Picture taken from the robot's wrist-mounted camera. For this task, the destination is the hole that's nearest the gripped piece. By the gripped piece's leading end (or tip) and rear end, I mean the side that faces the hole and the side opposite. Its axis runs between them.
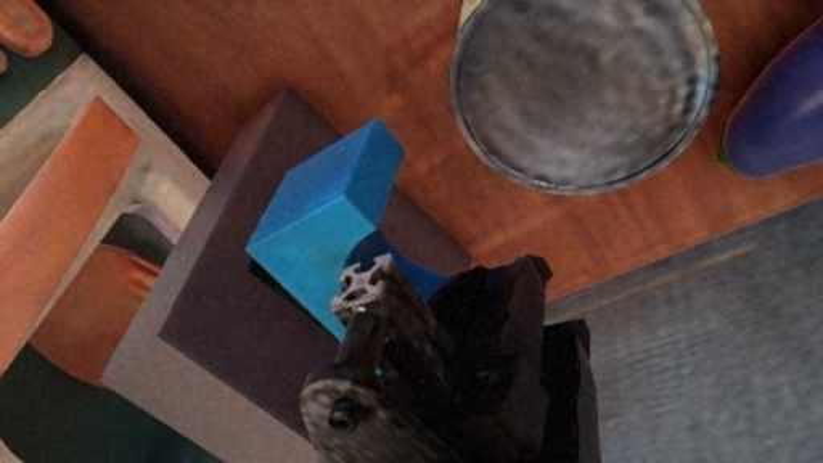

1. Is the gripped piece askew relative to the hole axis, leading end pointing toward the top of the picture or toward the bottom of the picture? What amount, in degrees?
Up, 7°

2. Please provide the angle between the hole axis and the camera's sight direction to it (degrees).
53°

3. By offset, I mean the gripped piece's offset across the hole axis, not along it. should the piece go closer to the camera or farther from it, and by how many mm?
farther from the camera, 33 mm

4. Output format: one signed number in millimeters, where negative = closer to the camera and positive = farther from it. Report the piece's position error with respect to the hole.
-33

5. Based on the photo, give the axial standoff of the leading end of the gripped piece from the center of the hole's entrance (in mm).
27 mm

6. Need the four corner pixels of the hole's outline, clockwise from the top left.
(277, 200), (423, 322), (411, 398), (247, 270)

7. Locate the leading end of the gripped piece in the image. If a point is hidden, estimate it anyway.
(352, 295)

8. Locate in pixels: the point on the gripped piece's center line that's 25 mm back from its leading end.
(435, 257)

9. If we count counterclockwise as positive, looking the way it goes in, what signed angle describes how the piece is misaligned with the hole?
-2°

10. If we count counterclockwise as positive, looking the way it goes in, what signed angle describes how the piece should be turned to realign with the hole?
2°

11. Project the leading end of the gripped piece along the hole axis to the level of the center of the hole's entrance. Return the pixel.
(279, 342)

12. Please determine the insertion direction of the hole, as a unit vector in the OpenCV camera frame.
[-0.72, 0.49, 0.50]

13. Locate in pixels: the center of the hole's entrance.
(344, 299)

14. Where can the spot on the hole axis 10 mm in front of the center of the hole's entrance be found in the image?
(368, 283)

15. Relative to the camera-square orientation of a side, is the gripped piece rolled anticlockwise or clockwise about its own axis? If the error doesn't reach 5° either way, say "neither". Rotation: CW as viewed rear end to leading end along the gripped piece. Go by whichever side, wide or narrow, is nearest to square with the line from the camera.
Anticlockwise

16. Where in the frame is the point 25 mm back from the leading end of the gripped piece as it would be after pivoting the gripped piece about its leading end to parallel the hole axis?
(429, 244)
